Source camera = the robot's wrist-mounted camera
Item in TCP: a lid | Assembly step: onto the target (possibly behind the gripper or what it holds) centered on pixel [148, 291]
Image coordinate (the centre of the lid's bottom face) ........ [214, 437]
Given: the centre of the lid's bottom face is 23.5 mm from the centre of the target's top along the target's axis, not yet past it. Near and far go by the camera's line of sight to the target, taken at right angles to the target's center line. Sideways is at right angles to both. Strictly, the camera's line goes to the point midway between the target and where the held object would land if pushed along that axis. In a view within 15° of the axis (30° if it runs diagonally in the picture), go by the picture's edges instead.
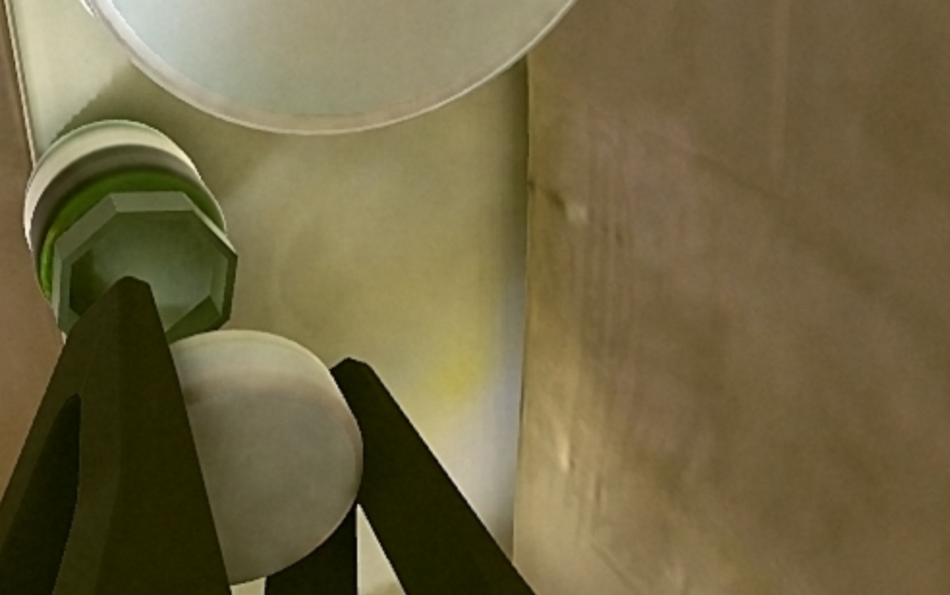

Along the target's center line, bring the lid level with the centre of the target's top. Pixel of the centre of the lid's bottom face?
[169, 331]
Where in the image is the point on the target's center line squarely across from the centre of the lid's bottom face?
[191, 393]
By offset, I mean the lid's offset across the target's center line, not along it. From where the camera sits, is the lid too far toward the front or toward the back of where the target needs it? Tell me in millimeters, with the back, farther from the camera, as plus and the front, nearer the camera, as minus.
+8 mm
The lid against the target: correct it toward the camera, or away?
toward the camera
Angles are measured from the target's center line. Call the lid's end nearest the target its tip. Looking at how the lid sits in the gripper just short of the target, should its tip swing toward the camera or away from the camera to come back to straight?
Its tip should swing 2° away from the camera.
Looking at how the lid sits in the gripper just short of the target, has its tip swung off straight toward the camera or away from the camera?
Its tip has swung 2° toward the camera.
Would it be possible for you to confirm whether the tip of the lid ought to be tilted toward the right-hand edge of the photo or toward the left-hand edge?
It ought to be tilted toward the left-hand edge.
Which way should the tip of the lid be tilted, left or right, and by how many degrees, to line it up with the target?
Left, 2 degrees
